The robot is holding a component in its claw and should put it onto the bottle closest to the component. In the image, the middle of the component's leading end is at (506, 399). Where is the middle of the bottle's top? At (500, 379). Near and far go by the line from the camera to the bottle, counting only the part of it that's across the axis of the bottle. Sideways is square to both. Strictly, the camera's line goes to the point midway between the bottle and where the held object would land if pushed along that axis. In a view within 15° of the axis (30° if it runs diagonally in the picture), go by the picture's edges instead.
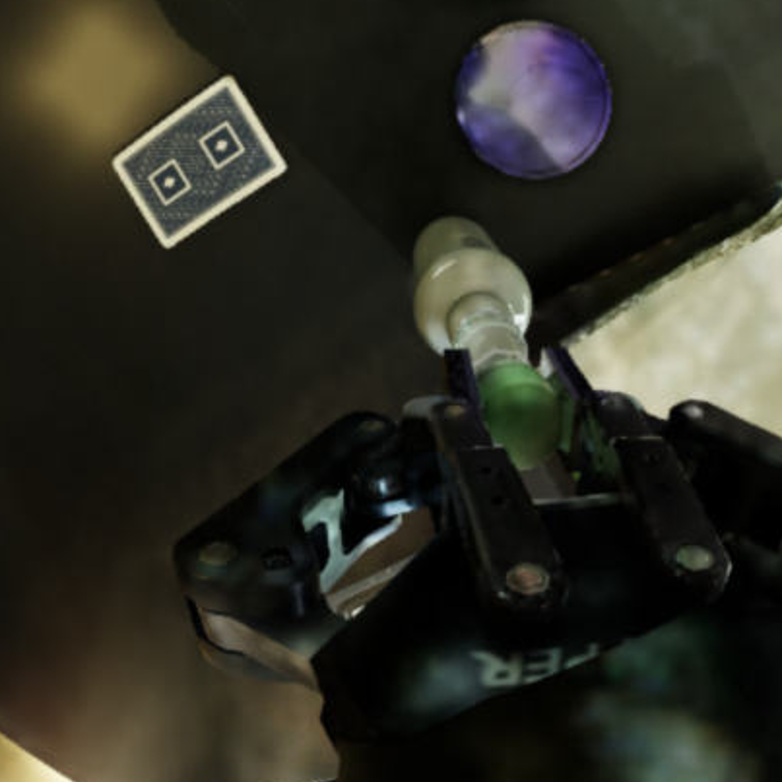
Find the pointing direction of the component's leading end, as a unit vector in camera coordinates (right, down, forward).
[0.02, -0.17, 0.99]
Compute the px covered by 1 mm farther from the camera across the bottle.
2.9
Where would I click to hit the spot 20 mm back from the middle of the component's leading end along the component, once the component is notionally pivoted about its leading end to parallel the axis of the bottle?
(519, 434)
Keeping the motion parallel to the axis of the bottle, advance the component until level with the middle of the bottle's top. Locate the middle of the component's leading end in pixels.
(504, 392)
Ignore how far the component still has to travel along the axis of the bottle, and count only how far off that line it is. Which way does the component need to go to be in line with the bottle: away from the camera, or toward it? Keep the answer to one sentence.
It needs to go toward the camera.
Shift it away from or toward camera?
Toward
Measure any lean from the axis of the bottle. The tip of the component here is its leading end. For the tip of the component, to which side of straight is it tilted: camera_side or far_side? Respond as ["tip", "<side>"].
["tip", "far_side"]
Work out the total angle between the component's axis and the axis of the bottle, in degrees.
8°
